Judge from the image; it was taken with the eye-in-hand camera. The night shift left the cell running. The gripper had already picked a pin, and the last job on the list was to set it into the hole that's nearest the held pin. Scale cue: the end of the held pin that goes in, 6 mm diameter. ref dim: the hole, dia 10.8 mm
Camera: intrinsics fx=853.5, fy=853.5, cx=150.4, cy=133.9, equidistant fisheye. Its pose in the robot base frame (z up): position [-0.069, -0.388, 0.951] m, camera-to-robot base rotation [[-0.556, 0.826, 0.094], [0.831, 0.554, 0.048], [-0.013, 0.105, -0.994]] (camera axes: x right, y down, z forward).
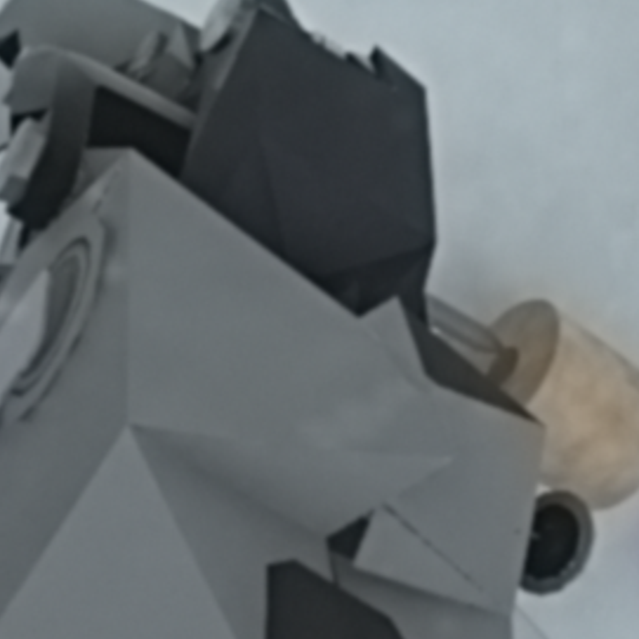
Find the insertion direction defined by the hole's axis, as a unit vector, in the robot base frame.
[0.00, 1.00, 0.00]
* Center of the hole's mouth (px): (502, 367)
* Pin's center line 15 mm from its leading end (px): (455, 324)
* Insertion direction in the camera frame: [0.83, 0.55, 0.05]
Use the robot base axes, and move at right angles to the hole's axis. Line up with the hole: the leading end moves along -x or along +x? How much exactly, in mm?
+x, 3.1 mm
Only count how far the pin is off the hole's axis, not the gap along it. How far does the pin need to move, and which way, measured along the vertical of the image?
3.0 mm toward the bottom
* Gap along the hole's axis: 3.3 mm
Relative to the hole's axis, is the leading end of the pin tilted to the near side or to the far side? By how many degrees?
Far side, 7°
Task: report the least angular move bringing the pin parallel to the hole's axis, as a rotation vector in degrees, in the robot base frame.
[7, 0, -3]
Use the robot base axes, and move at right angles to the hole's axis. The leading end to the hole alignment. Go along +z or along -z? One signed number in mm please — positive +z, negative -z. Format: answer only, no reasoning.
-1.6
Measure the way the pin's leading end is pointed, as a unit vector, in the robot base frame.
[-0.05, 0.99, -0.12]
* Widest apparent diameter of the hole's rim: 48 px
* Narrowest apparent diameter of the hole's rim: 24 px
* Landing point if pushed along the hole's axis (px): (513, 358)
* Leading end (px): (502, 351)
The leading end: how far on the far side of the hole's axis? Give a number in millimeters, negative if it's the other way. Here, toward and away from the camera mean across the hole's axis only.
-1.8
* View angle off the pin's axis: 53°
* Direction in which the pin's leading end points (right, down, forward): [0.85, 0.50, 0.16]
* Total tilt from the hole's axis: 7°
